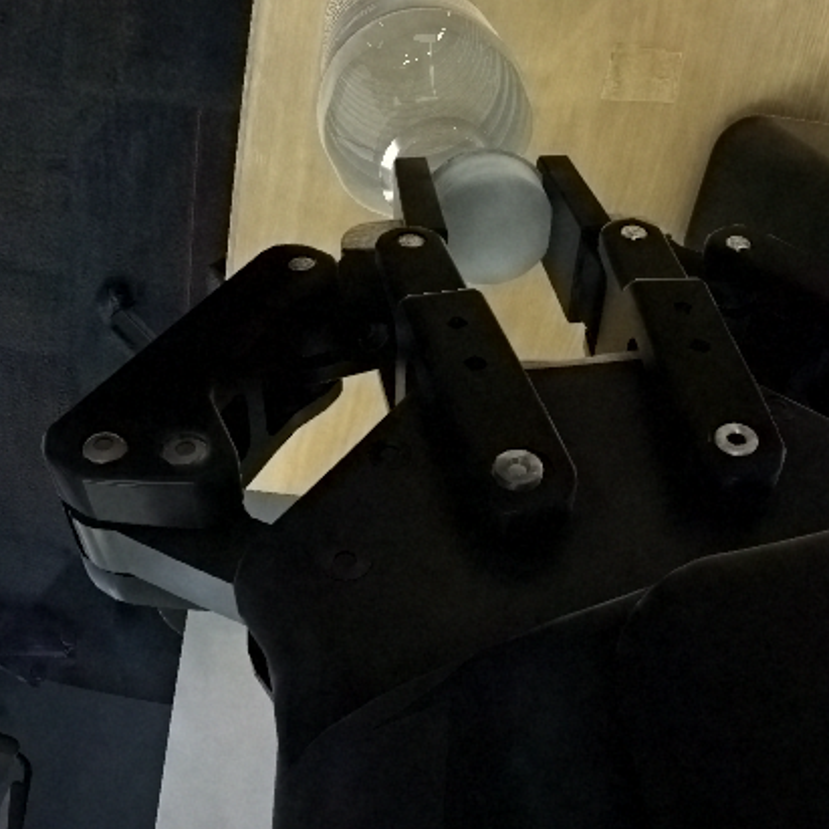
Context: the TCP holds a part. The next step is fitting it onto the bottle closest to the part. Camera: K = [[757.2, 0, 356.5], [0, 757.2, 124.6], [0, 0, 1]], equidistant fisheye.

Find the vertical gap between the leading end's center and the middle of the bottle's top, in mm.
19.5 mm
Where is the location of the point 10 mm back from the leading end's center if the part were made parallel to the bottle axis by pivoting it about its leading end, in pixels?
(491, 229)
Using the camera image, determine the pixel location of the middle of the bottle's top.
(442, 180)
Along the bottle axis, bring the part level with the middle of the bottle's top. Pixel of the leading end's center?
(470, 169)
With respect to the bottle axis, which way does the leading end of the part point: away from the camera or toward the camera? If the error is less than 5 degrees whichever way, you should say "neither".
neither
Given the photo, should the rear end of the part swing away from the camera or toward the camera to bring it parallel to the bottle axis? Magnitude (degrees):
away, 0.3 degrees
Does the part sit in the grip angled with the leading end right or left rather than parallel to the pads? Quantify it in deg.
left, 0.1 degrees
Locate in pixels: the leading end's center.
(483, 207)
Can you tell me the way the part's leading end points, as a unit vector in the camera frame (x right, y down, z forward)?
[-0.02, -0.37, 0.93]
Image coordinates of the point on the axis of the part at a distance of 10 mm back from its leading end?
(491, 229)
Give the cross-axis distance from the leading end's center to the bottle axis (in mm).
7.4 mm
